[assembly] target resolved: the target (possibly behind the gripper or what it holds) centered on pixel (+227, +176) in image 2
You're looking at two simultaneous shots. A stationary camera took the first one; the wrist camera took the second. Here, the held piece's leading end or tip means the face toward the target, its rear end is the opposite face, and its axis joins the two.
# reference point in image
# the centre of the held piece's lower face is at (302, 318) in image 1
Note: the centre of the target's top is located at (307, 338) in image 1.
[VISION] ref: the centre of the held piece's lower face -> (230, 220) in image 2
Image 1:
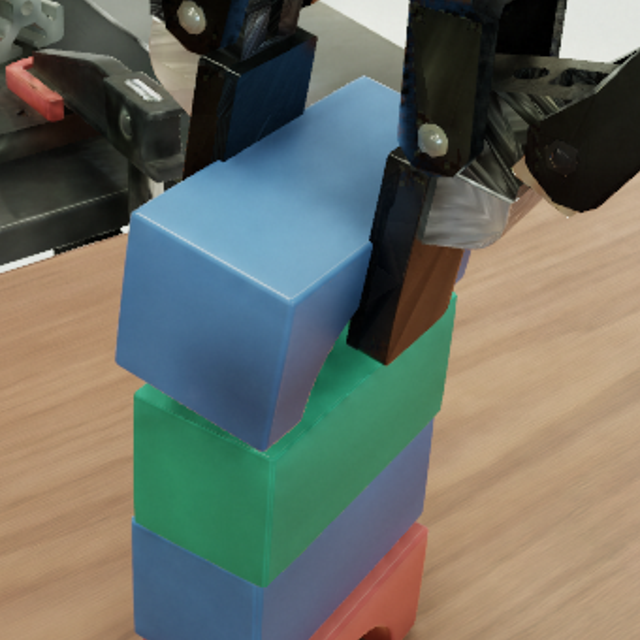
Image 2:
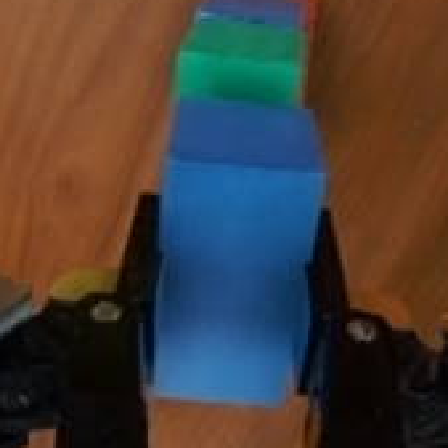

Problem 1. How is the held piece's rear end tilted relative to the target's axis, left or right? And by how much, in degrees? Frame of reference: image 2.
Right, 7°
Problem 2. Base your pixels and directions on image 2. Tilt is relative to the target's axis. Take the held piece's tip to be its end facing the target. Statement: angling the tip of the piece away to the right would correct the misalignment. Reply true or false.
true
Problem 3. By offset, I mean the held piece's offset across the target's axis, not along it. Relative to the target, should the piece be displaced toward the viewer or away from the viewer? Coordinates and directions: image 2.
Toward the viewer
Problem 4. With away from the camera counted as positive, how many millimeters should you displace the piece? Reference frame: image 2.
-5.7 mm
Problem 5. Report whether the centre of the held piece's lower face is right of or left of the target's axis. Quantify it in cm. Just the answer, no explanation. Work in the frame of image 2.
Right, 0.37 cm
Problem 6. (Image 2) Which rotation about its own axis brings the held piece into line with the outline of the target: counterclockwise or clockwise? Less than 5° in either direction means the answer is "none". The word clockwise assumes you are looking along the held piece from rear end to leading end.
none
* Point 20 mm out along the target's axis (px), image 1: (314, 241)
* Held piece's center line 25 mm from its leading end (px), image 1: (326, 197)
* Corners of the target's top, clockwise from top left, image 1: (127, 392), (333, 240), (462, 292), (274, 462)
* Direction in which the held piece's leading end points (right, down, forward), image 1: [-0.23, 0.78, 0.58]
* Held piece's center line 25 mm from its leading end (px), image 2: (228, 288)
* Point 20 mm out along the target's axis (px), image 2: (213, 220)
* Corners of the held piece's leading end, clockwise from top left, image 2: (176, 93), (312, 107), (277, 323), (162, 312)
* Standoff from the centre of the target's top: 0.89 cm
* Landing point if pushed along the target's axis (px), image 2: (236, 201)
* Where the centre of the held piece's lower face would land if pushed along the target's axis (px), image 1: (299, 361)
